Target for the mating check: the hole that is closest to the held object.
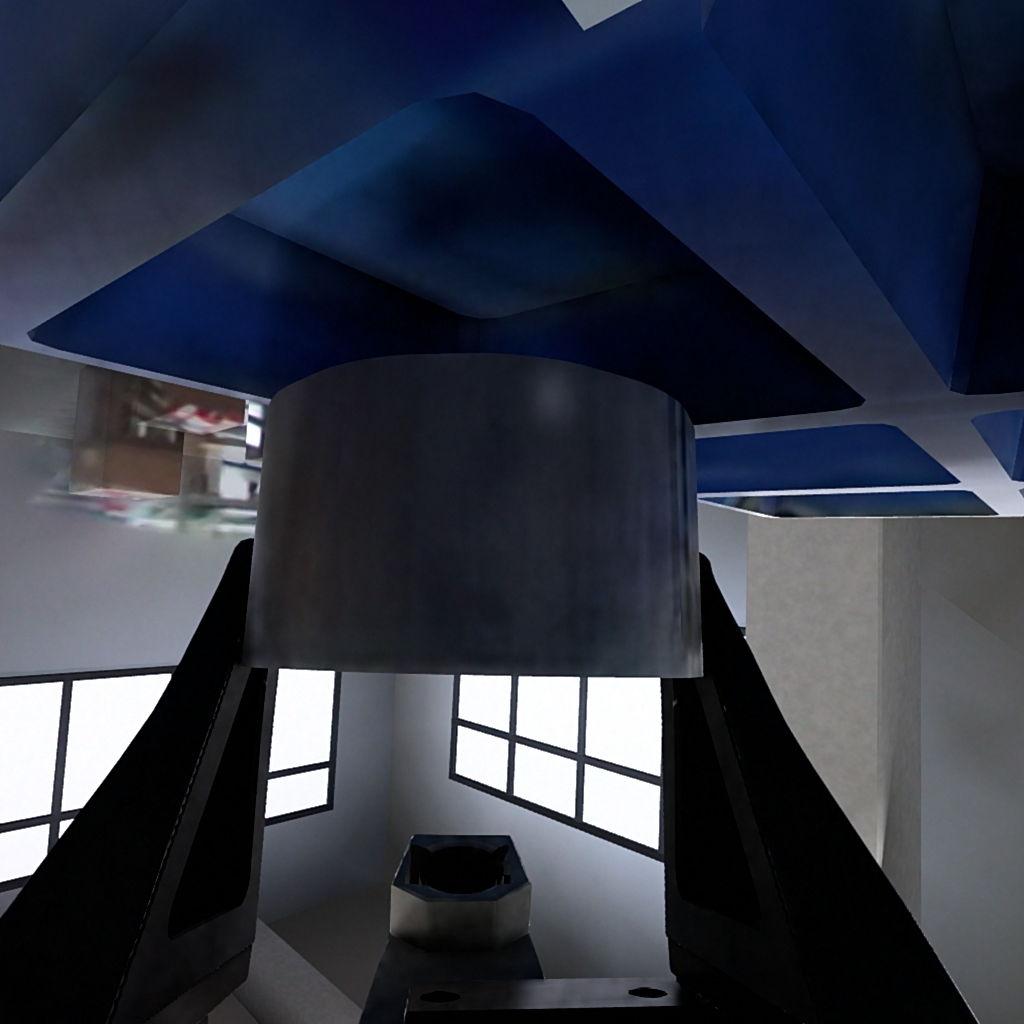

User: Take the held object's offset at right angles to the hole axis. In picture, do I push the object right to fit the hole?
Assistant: No

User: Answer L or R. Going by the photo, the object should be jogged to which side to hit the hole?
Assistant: L

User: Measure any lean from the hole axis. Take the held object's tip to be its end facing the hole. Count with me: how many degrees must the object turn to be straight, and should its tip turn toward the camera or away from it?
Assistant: 8 degrees, toward the camera.

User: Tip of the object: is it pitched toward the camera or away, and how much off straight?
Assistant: Away, 8°

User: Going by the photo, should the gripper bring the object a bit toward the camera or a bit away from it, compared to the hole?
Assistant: A bit toward the camera, 8 mm.

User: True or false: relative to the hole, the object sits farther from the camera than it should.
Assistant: True

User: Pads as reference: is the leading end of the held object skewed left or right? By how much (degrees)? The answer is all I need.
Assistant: 0 degrees

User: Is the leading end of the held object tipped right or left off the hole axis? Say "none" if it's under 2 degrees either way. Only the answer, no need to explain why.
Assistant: none

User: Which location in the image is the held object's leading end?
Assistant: (483, 441)

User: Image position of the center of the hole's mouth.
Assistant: (477, 375)

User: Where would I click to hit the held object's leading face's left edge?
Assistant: (275, 432)

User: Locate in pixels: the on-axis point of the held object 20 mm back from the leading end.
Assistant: (479, 550)

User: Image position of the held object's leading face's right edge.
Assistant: (684, 450)

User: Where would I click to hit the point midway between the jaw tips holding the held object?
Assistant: (478, 554)

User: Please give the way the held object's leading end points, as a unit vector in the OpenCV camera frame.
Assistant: [0.02, -0.98, 0.21]

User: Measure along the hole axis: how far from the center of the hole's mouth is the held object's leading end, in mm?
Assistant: 10 mm

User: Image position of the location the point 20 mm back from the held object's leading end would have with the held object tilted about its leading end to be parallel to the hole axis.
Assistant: (478, 551)
